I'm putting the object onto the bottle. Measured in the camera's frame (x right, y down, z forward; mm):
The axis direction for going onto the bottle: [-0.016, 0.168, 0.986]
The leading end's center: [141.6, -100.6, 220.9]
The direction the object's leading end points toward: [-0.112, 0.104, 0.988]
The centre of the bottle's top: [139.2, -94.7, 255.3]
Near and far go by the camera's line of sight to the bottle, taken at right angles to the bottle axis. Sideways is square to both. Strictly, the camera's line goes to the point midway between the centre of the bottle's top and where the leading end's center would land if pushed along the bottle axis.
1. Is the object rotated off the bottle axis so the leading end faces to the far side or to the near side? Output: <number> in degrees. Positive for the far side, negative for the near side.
-1.5

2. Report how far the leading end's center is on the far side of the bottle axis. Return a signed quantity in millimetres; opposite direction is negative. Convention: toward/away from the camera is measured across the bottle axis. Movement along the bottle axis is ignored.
1.3

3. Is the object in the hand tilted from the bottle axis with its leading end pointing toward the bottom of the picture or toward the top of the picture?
up
